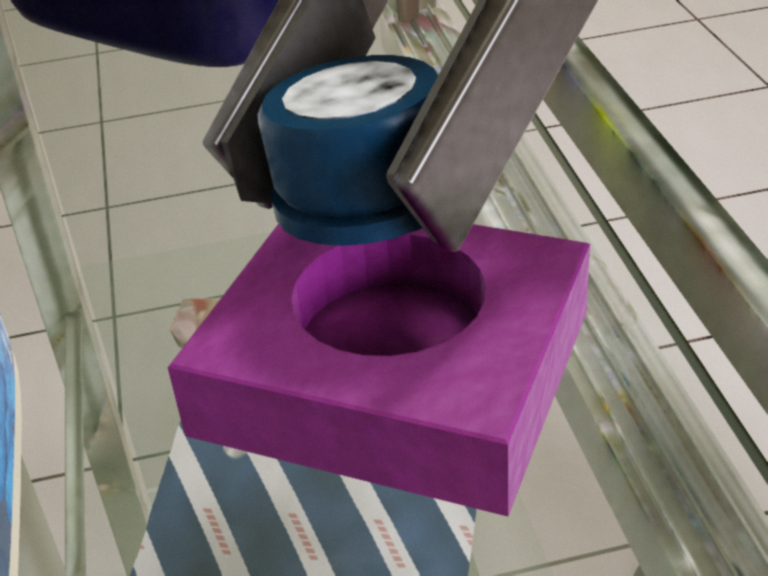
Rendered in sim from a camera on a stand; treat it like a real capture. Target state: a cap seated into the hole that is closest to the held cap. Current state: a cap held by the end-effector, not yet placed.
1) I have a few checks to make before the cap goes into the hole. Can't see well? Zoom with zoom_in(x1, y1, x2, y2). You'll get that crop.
zoom_in(180, 0, 600, 420)
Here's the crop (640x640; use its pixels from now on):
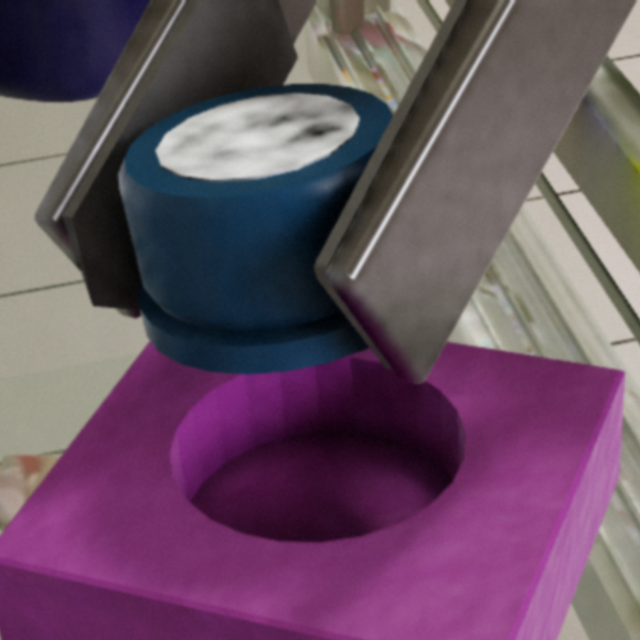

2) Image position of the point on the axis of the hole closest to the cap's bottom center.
(306, 315)

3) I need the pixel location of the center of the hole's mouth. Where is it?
(317, 443)

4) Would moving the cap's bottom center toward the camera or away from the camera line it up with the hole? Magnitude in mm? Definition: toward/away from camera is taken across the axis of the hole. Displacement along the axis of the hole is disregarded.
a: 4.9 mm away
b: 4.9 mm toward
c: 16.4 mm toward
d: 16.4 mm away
b

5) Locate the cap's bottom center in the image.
(288, 297)

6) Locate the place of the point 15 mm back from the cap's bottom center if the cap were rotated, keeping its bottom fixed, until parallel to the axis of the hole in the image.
(280, 206)

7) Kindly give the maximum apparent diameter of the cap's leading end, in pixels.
294

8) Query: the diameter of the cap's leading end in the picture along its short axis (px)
135

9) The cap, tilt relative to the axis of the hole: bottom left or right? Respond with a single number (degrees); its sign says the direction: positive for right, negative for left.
5

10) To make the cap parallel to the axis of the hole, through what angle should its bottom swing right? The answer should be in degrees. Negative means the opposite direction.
-5

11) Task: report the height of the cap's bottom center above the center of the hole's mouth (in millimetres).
23.1

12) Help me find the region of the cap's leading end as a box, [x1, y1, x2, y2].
[144, 230, 434, 374]

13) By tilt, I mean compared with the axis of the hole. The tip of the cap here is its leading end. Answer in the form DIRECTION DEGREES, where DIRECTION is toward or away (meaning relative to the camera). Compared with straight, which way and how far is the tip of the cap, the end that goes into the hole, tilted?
toward 6

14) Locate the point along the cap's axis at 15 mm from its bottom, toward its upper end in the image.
(270, 202)
